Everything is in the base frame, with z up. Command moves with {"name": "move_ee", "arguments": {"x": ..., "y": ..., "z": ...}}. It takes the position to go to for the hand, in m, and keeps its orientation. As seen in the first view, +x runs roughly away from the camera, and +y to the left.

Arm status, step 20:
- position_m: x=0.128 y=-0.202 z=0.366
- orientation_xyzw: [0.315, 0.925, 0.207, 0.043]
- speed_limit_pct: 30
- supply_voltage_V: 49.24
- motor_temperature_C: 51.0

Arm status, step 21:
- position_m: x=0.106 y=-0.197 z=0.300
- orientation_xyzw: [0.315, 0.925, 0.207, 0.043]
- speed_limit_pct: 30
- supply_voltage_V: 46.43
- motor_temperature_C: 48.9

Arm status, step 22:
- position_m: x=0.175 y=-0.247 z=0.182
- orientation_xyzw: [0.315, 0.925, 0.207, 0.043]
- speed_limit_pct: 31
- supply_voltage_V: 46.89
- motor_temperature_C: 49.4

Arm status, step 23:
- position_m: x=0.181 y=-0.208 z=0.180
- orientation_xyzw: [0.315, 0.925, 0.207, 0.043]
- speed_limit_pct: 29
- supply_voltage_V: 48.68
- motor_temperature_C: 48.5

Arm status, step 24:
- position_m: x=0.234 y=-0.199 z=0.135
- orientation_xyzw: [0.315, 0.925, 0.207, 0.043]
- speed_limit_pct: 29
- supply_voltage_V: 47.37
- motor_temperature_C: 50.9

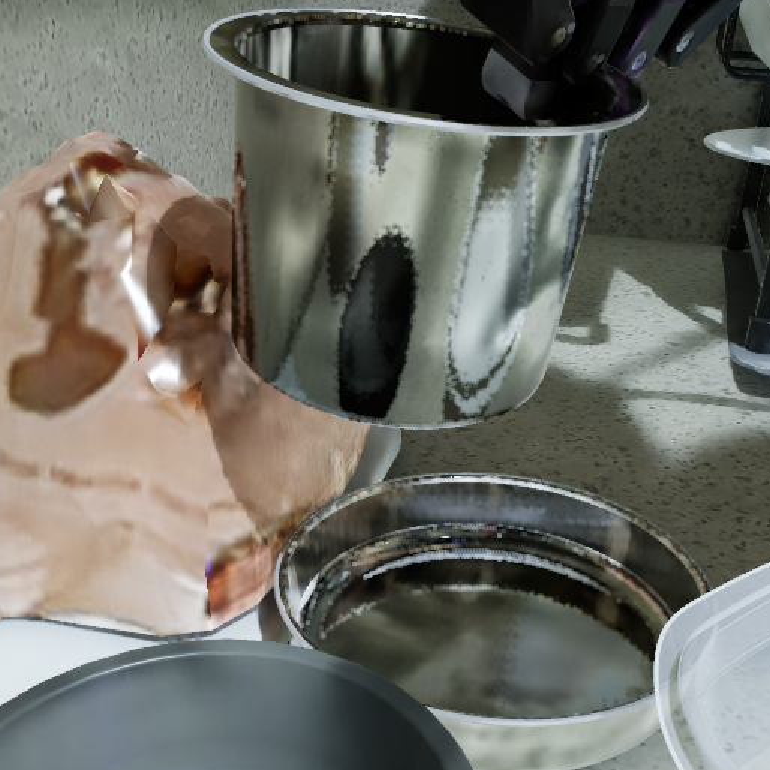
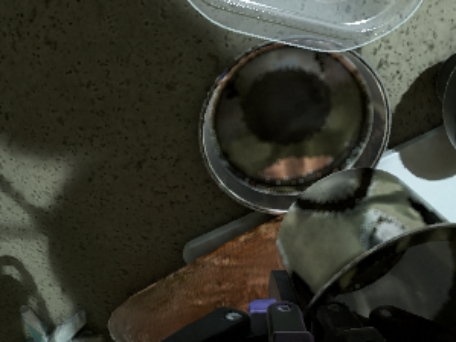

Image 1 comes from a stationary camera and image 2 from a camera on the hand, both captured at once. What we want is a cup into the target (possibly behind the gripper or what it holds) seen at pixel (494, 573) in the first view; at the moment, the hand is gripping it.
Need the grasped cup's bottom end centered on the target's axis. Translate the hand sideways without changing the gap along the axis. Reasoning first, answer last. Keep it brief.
Now at x=0.234 y=-0.199 z=0.135
Move by x=-0.002 y=-0.035 z=0.000
x: 0.234 - 0.002 = 0.232
y: -0.199 - 0.035 = -0.234
z: 0.135 + 0.000 = 0.135
Answer: {"name": "move_ee", "arguments": {"x": 0.232, "y": -0.234, "z": 0.135}}

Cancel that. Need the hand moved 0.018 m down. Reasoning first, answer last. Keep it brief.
Now at x=0.234 y=-0.199 z=0.135
Move by x=0.000 y=0.000 z=-0.018
x: 0.234 + 0.000 = 0.234
y: -0.199 + 0.000 = -0.199
z: 0.135 - 0.018 = 0.117
Answer: {"name": "move_ee", "arguments": {"x": 0.234, "y": -0.199, "z": 0.117}}

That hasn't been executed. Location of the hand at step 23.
x=0.181 y=-0.208 z=0.180
